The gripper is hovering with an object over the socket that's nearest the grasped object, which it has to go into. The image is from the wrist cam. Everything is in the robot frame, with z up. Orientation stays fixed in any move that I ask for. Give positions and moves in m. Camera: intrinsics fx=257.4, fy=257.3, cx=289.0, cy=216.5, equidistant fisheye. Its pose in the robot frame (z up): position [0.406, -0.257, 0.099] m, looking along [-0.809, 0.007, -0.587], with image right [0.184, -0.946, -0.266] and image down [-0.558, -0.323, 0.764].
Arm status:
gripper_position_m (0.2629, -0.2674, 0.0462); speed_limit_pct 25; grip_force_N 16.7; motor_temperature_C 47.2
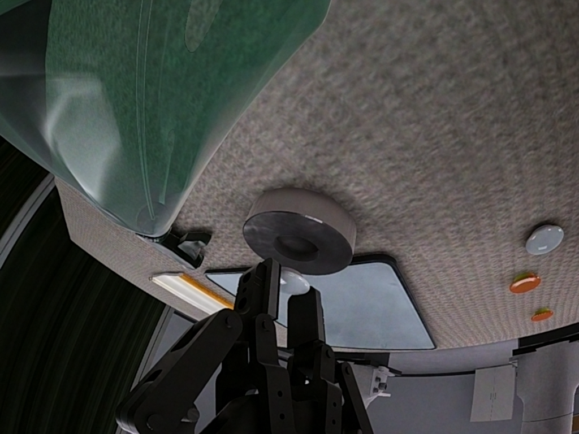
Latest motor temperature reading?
47.2 C
